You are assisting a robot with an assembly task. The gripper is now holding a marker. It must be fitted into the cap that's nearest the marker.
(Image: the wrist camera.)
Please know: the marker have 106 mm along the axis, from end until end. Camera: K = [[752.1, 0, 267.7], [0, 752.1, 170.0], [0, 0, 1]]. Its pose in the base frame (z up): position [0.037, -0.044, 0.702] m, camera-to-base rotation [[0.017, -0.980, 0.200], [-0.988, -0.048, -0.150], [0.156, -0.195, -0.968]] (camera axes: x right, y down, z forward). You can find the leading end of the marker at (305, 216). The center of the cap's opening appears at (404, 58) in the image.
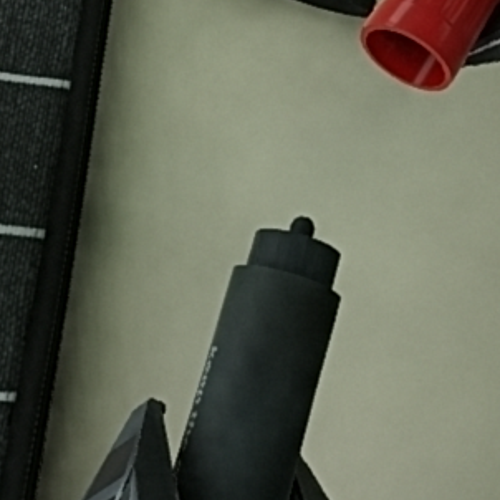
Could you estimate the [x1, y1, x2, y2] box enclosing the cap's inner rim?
[365, 29, 445, 86]
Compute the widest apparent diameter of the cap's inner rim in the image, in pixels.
90 px
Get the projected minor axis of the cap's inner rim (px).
40 px
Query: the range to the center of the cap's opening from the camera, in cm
14.3 cm
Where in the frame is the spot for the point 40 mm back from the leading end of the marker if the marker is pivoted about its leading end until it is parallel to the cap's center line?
(175, 420)
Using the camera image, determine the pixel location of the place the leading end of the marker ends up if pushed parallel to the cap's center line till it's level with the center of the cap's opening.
(406, 58)
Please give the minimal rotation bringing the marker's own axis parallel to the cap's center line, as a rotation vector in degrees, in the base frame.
[-3, -5, -16]
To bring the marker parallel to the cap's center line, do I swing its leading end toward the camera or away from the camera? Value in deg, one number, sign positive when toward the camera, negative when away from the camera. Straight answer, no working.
+4
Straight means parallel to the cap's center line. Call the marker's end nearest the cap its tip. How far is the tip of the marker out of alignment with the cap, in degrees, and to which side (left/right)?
16 degrees, left
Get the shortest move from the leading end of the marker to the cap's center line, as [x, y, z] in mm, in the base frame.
[0.1, 0.1, -0.4]
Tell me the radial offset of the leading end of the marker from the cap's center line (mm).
0.5 mm
